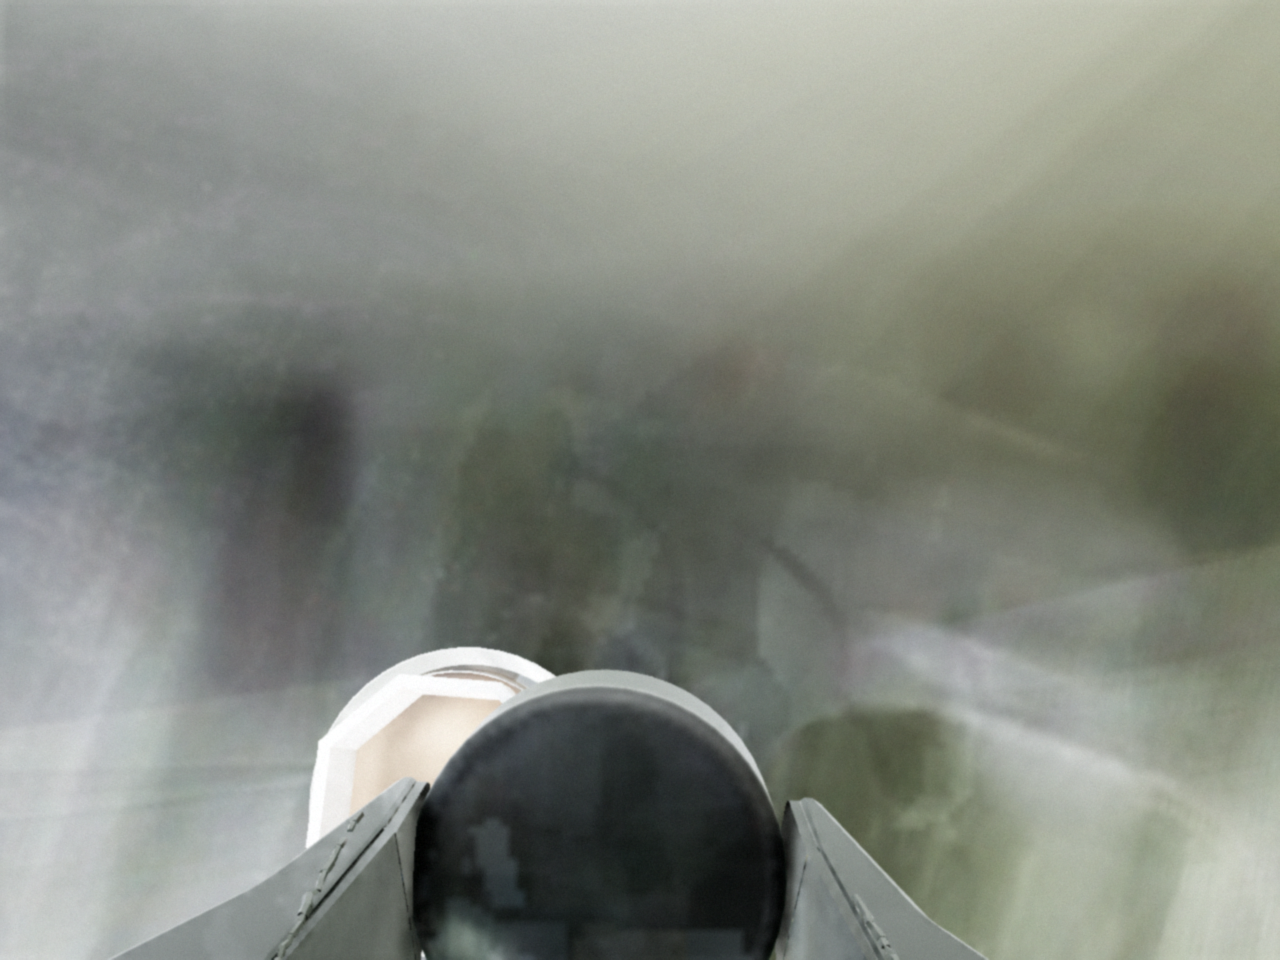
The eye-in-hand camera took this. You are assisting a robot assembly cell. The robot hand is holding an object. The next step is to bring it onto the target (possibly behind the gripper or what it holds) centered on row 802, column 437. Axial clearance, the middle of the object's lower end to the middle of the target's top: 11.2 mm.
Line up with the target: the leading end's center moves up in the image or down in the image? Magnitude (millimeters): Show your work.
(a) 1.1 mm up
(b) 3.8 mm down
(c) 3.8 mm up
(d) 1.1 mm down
Leading end at [604, 840], target at [437, 802]
Gap along the axis ≈ 11.2 mm
Pushed straight on, it lands at [606, 836]
Its miss has a component of 33.8 px down in the image
Scale that way ≈ 8.87 px/mm
Offset = 33.8 / 8.87 = 3.8 mm
Answer: c

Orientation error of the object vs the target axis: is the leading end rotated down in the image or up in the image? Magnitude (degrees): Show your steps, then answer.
Leading end at [604, 840]
10 mm back along its center line: [600, 860]
If it were straight, that would be at [601, 845]
The difference has a component of 15.3 px down in the image
At about 10.22 px/mm, that's 15.3 / 10.22 = 1.5 mm
Its tail end leans asin(1.5 / 10) = 9° that way, so its leading end points up in the image
Answer: up, 9°

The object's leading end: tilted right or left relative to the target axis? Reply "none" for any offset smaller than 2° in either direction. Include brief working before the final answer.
Leading end at [604, 840]
10 mm back along its center line: [600, 860]
If it were straight, that would be at [601, 845]
The difference has a component of 1.4 px left
At about 9.9 px/mm, that's 1.4 / 9.9 = 0.1 mm
Its tail end leans asin(0.1 / 10) = 1° that way, so its leading end points right
Answer: none
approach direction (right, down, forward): [0.00, 0.20, 0.98]
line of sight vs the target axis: 8°
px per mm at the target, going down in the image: 8.8
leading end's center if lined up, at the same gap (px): [422, 804]
